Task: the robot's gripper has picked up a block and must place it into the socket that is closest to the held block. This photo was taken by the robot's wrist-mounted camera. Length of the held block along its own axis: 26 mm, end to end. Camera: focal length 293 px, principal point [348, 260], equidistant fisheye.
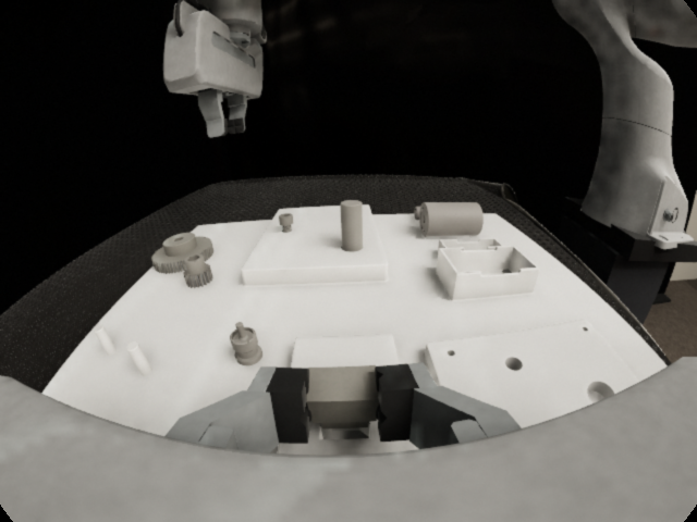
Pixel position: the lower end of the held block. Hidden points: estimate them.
[344, 418]

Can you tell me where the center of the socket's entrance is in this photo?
[344, 427]

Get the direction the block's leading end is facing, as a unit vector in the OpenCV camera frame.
[0.02, 0.82, 0.57]

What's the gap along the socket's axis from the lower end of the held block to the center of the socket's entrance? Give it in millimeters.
4.4 mm

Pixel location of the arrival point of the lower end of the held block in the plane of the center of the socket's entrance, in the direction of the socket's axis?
[345, 424]

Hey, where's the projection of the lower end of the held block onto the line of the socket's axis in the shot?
[344, 422]

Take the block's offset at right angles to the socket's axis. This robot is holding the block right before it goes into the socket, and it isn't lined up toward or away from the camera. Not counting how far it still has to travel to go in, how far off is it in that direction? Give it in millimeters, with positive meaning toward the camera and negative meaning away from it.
-1.5 mm

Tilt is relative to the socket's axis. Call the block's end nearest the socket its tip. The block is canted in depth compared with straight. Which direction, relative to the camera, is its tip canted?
Away from the camera

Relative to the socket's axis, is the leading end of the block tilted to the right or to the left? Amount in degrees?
0°
